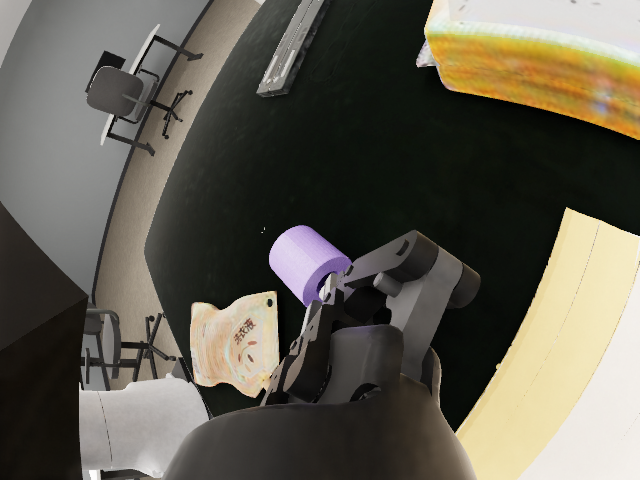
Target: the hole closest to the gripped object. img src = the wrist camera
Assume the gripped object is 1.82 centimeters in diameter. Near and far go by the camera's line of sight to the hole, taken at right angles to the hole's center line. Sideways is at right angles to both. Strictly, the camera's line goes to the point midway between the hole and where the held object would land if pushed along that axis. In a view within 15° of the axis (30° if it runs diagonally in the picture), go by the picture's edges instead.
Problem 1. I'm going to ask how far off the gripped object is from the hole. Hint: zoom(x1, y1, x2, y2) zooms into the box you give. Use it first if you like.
zoom(270, 230, 370, 330)
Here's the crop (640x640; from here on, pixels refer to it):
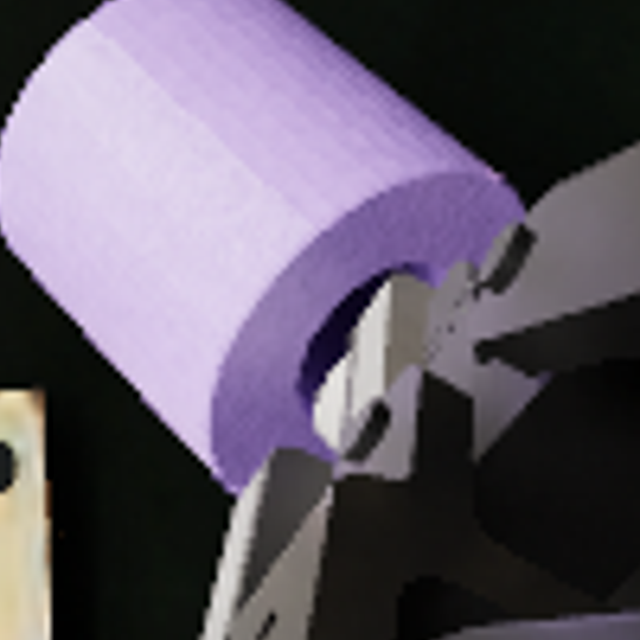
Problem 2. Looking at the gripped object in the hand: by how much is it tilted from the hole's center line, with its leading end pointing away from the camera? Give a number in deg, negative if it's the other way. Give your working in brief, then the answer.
If it were straight, the gripped object would be seen about 58° from end-on
It's seen about 64° from end-on
Its rear end leans 64 - 58 = 6° away from the camera, so its leading end points toward the camera
Answer: -6
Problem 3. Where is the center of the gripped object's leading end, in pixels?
(370, 375)
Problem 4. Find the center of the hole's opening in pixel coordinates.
(377, 344)
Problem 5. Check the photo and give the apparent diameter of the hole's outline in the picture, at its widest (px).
197 px
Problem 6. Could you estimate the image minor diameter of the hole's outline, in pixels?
106 px
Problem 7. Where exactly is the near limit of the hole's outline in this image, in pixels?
(336, 305)
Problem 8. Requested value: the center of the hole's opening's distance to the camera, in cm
19.4 cm
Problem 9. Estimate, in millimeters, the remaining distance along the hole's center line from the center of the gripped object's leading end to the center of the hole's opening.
3.1 mm
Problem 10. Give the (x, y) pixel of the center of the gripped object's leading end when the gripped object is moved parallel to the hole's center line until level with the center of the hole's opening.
(351, 357)
